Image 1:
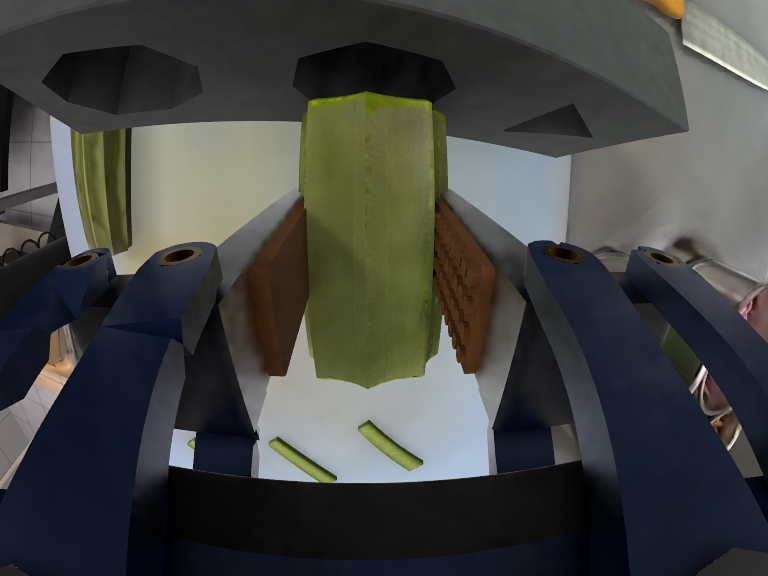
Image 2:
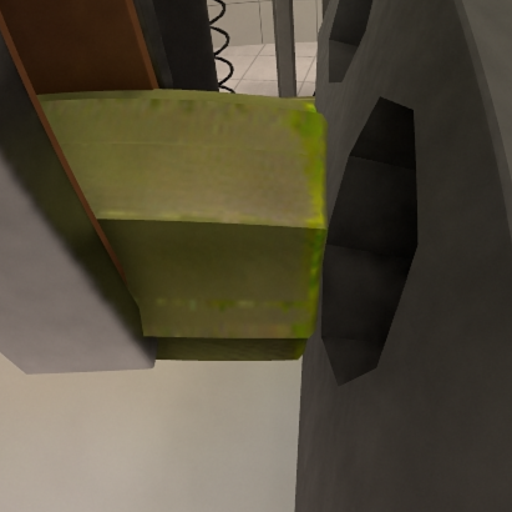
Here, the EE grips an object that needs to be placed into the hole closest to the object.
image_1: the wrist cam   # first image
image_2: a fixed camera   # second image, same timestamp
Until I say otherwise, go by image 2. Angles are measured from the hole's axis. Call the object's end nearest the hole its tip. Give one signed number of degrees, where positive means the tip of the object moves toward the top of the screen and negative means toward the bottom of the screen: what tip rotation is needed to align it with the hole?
-6
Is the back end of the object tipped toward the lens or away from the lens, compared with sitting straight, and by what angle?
Away from the lens, 5°
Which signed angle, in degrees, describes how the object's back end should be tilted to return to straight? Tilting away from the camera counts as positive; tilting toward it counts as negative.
-5°
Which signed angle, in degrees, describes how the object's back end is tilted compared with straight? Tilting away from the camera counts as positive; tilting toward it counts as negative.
+5°
